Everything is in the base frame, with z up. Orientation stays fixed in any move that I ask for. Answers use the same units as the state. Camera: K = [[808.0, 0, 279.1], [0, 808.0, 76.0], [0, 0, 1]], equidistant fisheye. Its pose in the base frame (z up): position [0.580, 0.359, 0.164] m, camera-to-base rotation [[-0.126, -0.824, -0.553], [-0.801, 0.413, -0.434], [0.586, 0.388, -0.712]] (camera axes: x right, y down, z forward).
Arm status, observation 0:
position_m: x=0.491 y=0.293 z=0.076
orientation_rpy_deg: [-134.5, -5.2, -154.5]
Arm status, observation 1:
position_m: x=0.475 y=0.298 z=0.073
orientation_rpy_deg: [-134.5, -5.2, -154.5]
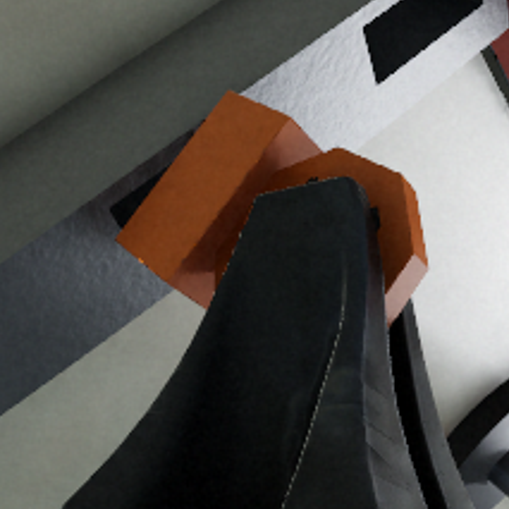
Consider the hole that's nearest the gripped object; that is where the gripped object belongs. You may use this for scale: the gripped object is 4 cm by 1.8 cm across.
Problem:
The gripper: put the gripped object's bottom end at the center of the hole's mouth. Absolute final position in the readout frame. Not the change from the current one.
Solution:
x=0.471 y=0.295 z=0.068
